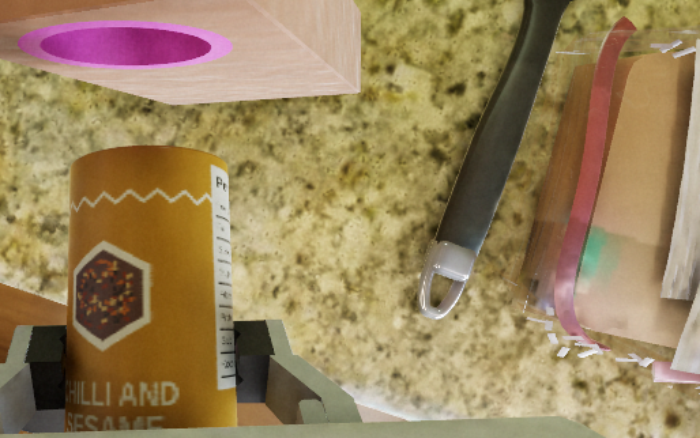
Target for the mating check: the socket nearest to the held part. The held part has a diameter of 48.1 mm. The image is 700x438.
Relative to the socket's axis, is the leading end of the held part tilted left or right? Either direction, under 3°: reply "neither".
neither
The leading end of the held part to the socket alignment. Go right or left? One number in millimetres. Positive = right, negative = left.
-6.7
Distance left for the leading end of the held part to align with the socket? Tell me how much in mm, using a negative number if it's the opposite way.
6.7
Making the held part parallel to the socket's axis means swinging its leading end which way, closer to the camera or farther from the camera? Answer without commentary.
Closer
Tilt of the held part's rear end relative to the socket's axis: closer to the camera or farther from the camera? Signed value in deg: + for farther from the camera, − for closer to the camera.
-15
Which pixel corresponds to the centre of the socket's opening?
[126, 49]
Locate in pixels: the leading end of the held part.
[149, 168]
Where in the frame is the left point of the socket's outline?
[40, 48]
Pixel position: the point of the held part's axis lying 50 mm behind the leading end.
[150, 334]
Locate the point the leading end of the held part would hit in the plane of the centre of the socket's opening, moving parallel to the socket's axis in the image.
[148, 48]
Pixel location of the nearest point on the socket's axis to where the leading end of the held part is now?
[127, 169]
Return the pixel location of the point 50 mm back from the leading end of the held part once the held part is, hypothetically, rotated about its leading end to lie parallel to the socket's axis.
[150, 329]
